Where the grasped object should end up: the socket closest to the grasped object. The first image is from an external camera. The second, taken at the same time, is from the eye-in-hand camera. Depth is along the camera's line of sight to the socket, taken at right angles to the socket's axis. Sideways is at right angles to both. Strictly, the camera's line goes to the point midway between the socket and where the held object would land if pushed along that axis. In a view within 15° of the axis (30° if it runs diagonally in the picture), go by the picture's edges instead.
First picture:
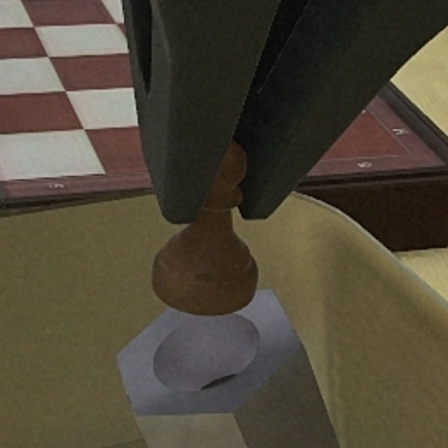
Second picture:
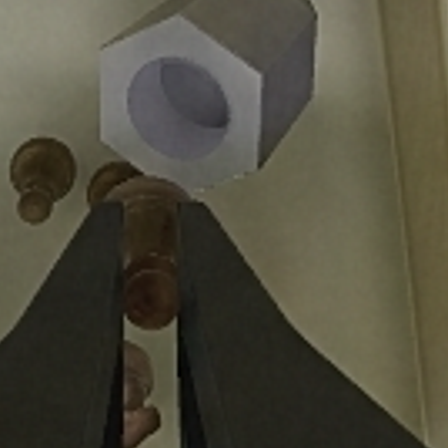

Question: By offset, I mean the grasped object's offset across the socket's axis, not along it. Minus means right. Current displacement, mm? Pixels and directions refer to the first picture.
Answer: -3 mm

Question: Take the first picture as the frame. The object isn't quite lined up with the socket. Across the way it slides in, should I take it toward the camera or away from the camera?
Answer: away

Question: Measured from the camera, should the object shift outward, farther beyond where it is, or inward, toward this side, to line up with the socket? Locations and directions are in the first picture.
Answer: Outward

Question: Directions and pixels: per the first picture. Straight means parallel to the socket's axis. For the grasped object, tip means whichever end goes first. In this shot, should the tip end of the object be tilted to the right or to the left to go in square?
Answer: It should be tilted to the right.

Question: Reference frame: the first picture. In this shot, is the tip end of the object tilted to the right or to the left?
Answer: It's tilted to the left.

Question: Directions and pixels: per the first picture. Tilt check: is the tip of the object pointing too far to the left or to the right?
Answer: left
